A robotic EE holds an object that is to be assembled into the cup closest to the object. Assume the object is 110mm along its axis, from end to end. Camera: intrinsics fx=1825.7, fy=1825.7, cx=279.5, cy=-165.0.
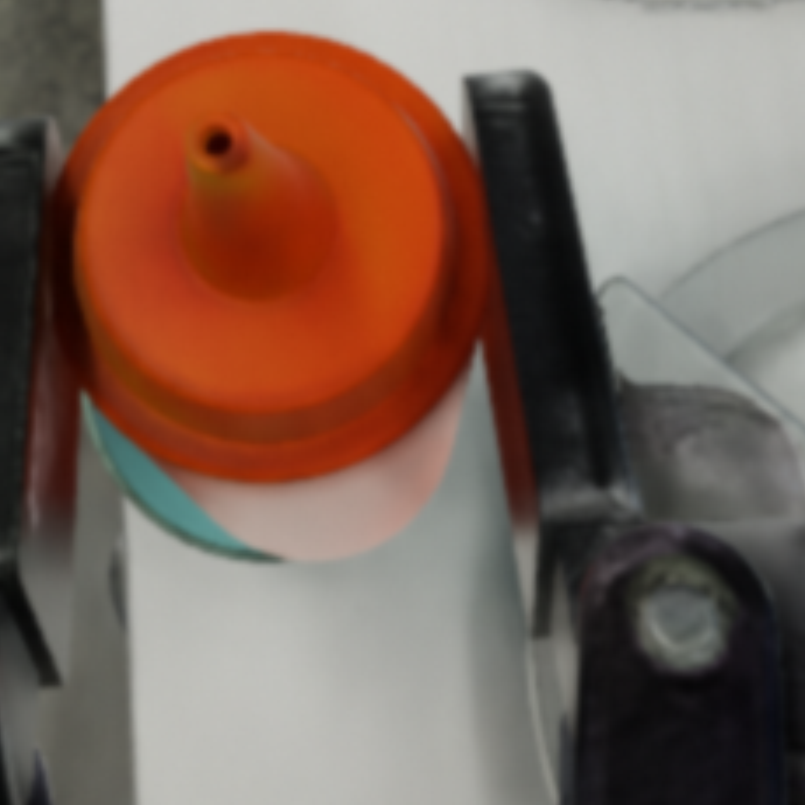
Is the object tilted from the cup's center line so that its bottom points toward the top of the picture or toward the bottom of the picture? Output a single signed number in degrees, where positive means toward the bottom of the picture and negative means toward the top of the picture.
1
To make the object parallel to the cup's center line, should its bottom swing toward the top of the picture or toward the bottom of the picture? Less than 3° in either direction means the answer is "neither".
neither
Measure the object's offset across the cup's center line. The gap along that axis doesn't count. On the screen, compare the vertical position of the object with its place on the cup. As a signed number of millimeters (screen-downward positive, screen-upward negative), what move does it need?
-6.7 mm
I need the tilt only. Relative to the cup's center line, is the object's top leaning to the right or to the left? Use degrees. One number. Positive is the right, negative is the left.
4
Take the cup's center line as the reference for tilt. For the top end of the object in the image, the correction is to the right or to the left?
left
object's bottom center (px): x=312, y=407
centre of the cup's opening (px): x=268, y=353
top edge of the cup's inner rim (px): x=269, y=170
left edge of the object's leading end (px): x=169, y=408
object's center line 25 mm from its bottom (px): x=302, y=372
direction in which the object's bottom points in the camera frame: [0.06, 0.43, 0.90]
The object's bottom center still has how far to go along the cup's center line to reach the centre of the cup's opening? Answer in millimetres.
Can't tell exactly when looking along the axis: probably 0 to 13 mm. A side view would settle it.
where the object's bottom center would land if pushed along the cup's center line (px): x=314, y=410
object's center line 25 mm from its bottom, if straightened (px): x=287, y=378
